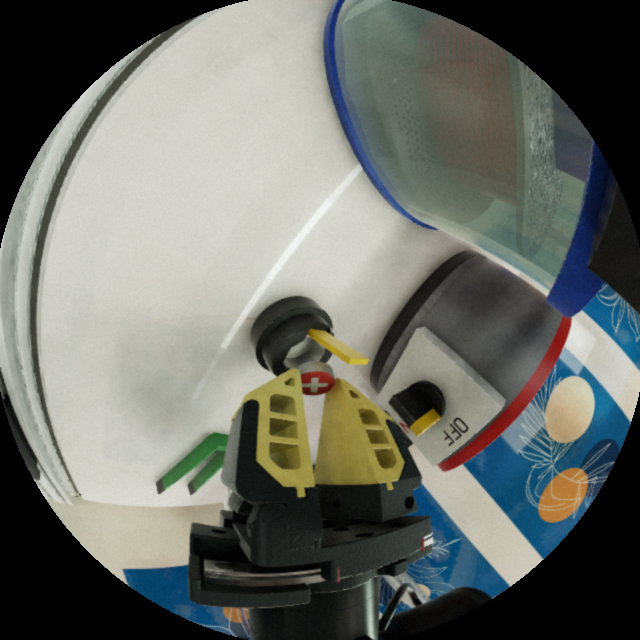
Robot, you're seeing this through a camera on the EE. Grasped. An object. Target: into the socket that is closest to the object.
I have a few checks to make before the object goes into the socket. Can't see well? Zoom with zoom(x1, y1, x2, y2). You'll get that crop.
zoom(250, 300, 360, 410)
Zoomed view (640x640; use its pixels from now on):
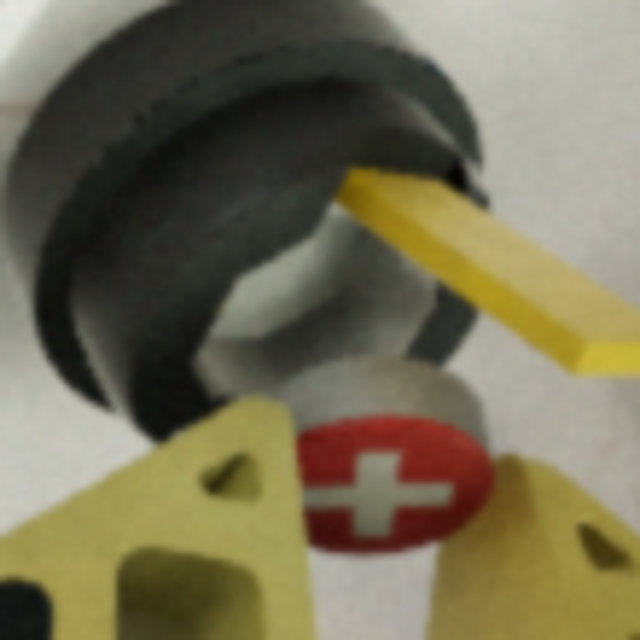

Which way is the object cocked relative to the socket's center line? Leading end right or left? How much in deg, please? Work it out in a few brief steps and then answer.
Leading end at (369, 426)
10 mm back along its center line: (376, 514)
If it were straight, that would be at (421, 503)
The difference has a component of 42.7 px left
At about 11.02 px/mm, that's 42.7 / 11.02 = 3.9 mm
Its back end leans asin(3.9 / 10) = 23° that way, so its leading end points right
=> 23° right

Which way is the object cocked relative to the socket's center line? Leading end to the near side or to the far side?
far side

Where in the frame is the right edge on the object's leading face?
(479, 395)

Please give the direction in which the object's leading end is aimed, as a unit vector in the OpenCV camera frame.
[-0.09, -0.64, 0.76]

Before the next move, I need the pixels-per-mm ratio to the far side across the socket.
5.9

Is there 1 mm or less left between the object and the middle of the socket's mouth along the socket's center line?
no

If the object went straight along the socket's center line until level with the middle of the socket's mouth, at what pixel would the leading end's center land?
(315, 346)

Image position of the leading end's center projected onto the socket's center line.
(368, 424)

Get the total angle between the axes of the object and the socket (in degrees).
24
